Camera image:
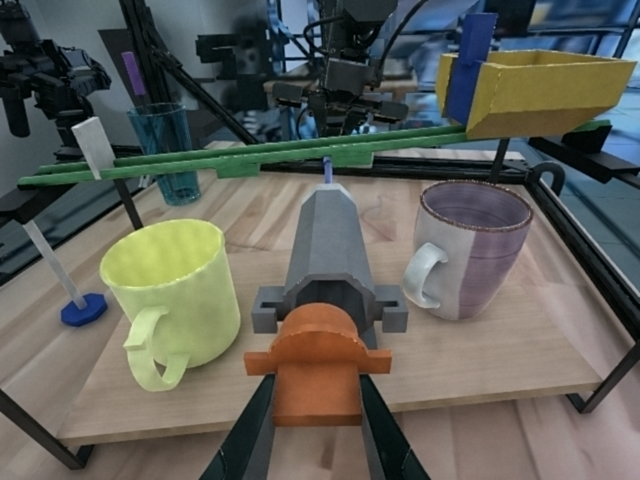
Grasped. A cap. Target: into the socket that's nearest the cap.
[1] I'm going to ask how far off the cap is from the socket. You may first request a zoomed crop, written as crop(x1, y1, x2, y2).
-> crop(210, 170, 460, 420)
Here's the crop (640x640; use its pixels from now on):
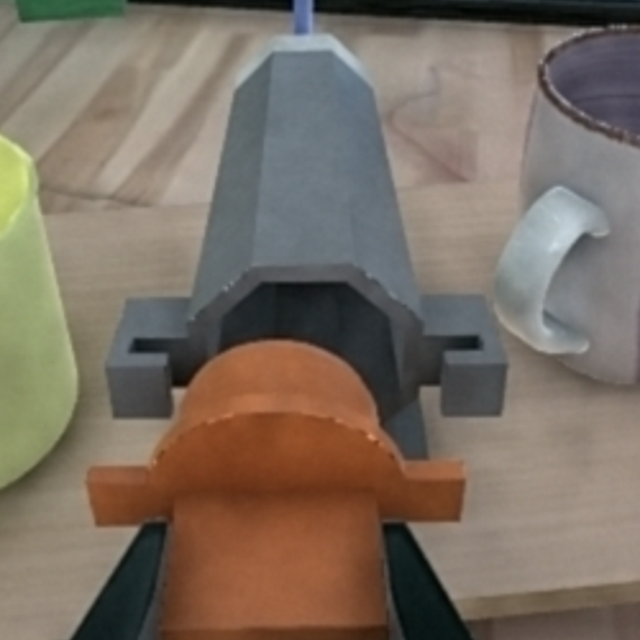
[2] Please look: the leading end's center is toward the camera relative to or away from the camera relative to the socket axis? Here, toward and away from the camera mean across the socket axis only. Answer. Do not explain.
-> away
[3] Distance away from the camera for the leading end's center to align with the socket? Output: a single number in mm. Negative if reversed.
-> -3.0
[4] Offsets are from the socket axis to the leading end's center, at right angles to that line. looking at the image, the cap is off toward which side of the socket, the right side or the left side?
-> the left side
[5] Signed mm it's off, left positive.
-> 5.5 mm
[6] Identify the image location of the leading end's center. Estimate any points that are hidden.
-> (277, 407)
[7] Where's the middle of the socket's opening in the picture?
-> (305, 362)
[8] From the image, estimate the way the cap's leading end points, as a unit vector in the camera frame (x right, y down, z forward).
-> [0.01, -0.52, 0.86]
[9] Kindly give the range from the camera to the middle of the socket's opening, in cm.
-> 17.1 cm
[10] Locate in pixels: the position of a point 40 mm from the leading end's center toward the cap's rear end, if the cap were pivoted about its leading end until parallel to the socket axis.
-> (270, 592)
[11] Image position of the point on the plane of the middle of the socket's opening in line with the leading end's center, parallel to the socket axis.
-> (278, 373)
